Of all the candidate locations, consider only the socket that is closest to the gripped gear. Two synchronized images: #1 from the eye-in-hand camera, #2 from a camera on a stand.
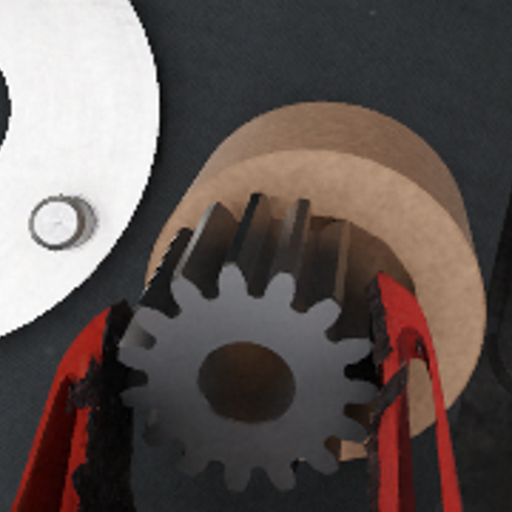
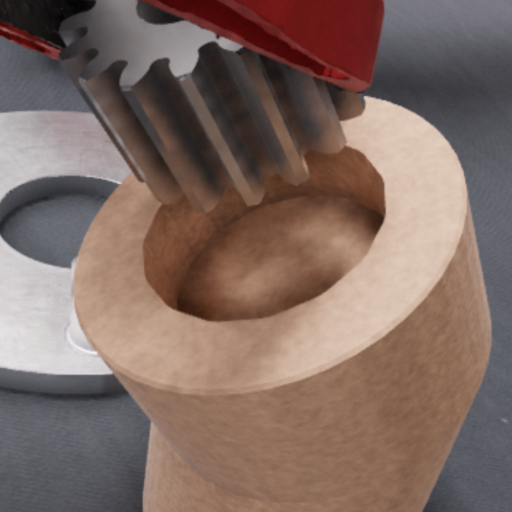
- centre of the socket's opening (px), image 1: (312,314)
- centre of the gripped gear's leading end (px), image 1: (270,294)
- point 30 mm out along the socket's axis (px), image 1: (295,408)
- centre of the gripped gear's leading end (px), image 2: (248,121)
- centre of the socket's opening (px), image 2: (261,221)
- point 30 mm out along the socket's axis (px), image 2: (196,76)
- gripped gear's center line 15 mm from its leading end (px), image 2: (213,49)
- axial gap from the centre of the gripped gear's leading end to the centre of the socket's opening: 12 mm
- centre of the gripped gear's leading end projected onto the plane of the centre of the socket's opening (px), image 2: (269,171)
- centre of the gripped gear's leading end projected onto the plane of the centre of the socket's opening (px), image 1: (279,265)

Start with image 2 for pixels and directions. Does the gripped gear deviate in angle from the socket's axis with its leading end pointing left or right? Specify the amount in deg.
right, 3°

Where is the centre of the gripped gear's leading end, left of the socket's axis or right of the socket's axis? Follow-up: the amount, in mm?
right, 5 mm

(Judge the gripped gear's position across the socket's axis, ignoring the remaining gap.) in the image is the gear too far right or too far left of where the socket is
too far right

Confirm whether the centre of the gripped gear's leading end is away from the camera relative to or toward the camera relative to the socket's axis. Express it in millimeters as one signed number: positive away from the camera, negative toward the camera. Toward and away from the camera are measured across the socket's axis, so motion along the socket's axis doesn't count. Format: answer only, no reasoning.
12

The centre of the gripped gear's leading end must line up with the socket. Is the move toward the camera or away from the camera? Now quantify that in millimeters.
toward, 12 mm

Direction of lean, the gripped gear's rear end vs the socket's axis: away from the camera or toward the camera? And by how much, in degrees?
toward, 2°

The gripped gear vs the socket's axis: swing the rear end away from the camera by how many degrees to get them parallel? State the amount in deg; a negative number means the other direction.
2

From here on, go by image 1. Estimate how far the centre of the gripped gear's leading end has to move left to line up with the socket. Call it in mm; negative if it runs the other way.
-9

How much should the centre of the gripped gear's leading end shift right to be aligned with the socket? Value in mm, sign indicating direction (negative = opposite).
9
